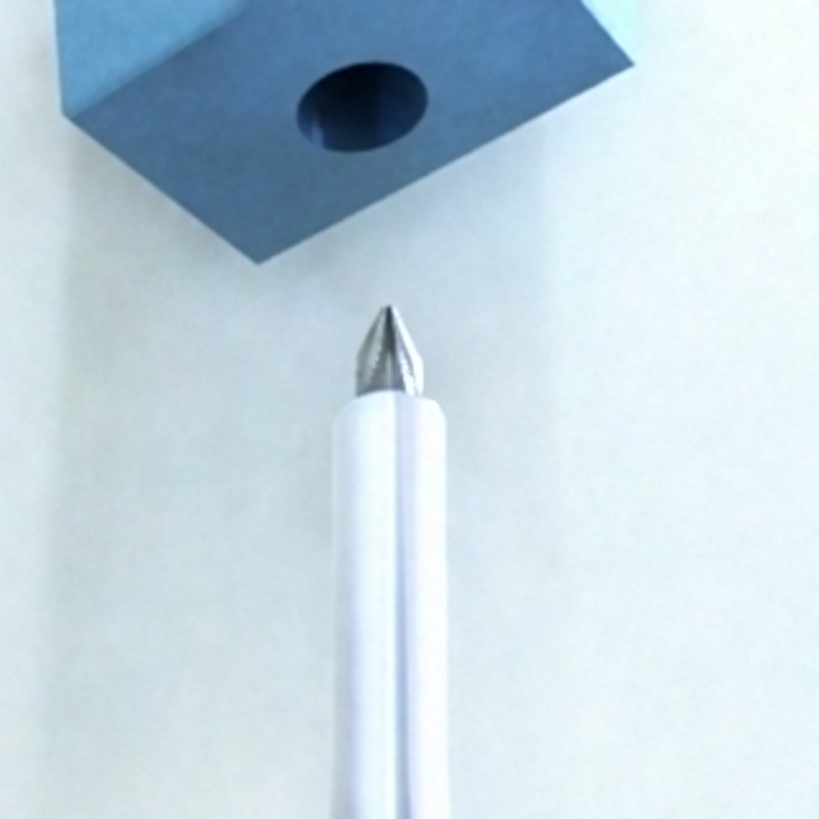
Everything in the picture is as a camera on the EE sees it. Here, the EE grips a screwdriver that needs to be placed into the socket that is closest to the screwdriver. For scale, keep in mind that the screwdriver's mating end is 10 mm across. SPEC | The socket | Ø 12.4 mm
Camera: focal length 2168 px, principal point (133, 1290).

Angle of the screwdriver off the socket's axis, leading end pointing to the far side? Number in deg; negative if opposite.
1

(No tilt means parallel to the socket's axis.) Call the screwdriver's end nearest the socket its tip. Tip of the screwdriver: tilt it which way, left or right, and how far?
5° to the left

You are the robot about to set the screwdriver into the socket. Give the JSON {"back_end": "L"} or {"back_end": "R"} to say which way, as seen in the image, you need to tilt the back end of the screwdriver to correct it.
{"back_end": "R"}

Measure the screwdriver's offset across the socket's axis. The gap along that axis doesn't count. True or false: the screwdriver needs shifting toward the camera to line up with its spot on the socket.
False

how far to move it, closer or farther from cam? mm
farther, 2.9 mm

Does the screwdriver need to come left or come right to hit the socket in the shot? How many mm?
Left, 0.7 mm

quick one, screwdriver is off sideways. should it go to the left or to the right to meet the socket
to the left

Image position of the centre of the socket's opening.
(362, 108)

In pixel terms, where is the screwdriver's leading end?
(388, 308)

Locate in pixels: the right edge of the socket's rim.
(428, 96)

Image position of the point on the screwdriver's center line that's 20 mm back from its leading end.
(388, 512)

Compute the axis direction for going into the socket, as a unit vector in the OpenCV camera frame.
[-0.07, -0.99, 0.15]

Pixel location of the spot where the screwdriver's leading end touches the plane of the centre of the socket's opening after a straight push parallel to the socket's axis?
(367, 86)

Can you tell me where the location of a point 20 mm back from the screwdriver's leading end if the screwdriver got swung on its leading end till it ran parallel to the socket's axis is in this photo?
(407, 511)
